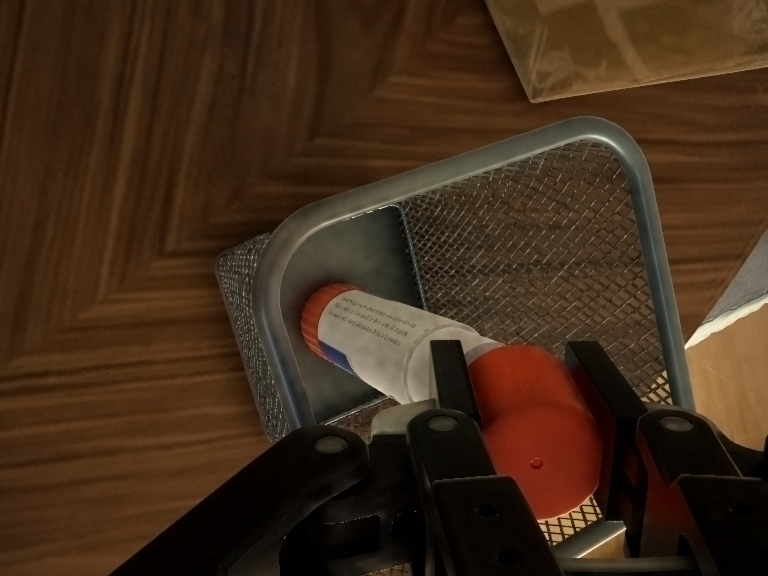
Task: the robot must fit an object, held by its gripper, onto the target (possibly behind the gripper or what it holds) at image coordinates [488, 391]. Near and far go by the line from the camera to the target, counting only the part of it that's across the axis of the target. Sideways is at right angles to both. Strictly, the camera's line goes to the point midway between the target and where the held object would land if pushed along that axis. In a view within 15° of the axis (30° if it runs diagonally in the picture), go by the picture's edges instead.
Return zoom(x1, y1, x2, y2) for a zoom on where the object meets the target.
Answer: zoom(390, 260, 650, 520)
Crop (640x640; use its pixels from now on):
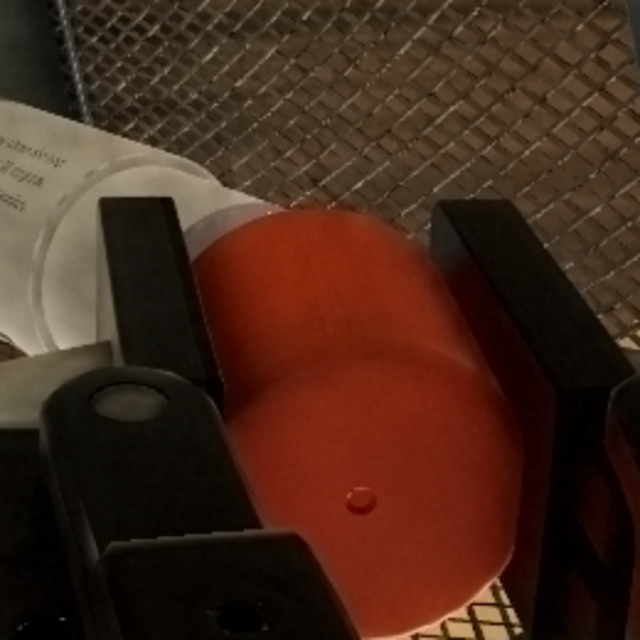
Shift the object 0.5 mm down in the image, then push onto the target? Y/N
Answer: No. Tilt the object's tail end 21 degrees up in the image and 18 degrees away from the camera, pivoting on its leading end. Then make that move, and push it straight on.
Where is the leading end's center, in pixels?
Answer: (306, 345)
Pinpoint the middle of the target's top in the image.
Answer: (242, 322)
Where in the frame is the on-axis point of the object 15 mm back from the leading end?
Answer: (336, 430)
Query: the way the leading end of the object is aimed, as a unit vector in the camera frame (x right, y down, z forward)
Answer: [0.00, -0.32, 0.95]
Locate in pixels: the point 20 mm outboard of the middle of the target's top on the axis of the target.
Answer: (371, 381)
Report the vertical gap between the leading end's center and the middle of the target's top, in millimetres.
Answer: 10.6
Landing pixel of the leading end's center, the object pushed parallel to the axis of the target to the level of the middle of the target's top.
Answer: (241, 316)
